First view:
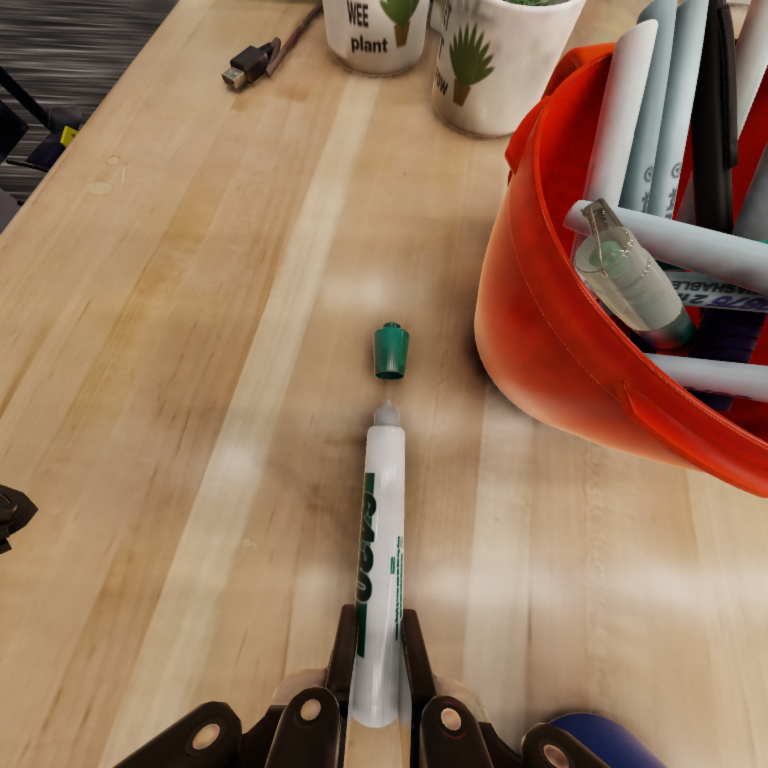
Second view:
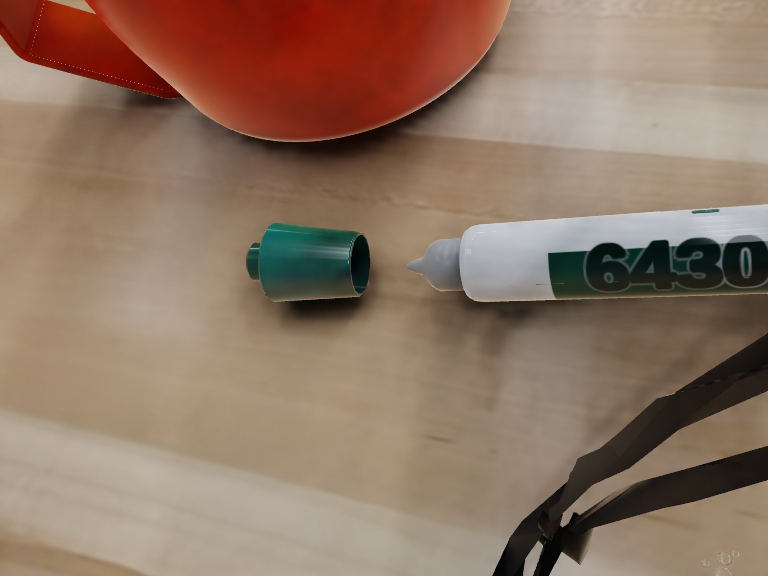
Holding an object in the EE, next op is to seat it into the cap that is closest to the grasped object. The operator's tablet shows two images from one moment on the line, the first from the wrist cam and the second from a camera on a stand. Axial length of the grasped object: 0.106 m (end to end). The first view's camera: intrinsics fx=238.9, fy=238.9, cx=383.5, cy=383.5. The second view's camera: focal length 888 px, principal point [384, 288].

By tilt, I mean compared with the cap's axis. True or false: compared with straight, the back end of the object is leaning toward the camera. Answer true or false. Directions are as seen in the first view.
true
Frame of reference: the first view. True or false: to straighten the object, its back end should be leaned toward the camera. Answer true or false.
false
